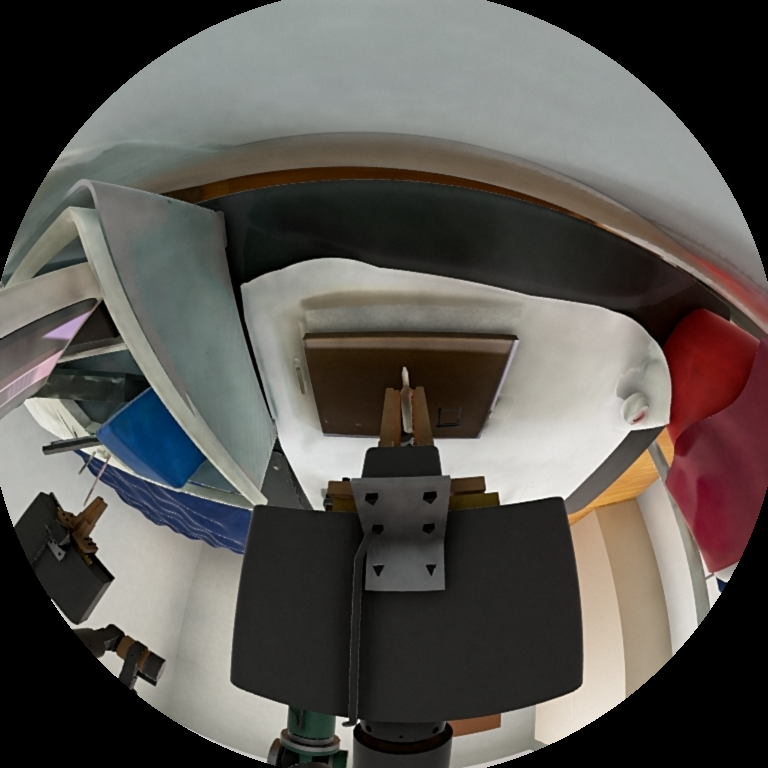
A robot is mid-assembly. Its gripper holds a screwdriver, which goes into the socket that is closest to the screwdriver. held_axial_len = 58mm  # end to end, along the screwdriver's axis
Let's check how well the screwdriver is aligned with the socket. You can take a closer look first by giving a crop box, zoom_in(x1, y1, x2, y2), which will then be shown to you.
zoom_in(360, 390, 460, 490)
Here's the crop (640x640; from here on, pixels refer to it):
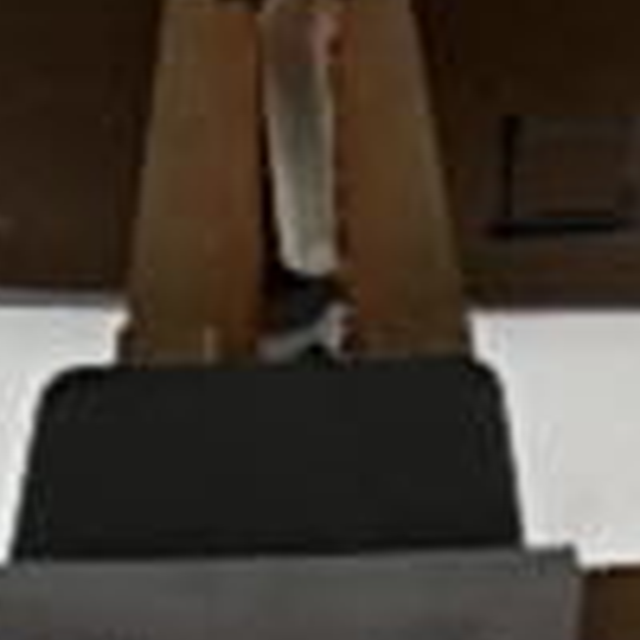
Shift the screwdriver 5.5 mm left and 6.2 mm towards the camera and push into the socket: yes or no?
No. That move goes the wrong way. Swing the screwdriver's back end 5 degrees away from the camera, pivoting on its leading end. Shift the screwdriver 5.5 mm left and 6.2 mm away from the camera. Then guide it straight in.
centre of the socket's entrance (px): [270, 281]
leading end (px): [320, 257]
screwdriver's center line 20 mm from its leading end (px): [310, 141]
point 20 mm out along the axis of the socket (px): [259, 162]
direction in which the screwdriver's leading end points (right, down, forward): [0.12, 0.69, 0.71]
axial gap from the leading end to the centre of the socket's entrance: 11.2 mm
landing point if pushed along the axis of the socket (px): [323, 321]
